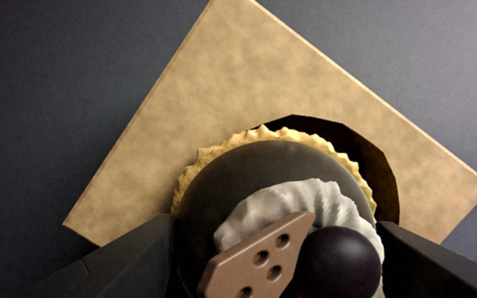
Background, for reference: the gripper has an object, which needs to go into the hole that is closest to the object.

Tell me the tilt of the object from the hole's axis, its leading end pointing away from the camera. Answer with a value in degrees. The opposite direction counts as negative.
1
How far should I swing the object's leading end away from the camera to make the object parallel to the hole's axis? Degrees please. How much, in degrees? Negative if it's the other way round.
-1
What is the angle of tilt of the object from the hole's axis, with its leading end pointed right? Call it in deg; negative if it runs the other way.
0
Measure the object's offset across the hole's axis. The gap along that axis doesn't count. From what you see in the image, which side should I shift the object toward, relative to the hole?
The right
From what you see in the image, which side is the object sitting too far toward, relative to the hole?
The left
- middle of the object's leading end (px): [268, 224]
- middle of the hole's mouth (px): [296, 216]
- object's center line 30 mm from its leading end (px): [280, 277]
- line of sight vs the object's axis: 25 deg
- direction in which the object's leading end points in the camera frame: [-0.02, -0.22, 0.97]
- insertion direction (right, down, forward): [-0.01, -0.23, 0.97]
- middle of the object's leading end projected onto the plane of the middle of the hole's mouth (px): [268, 220]
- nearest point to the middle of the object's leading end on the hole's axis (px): [298, 219]
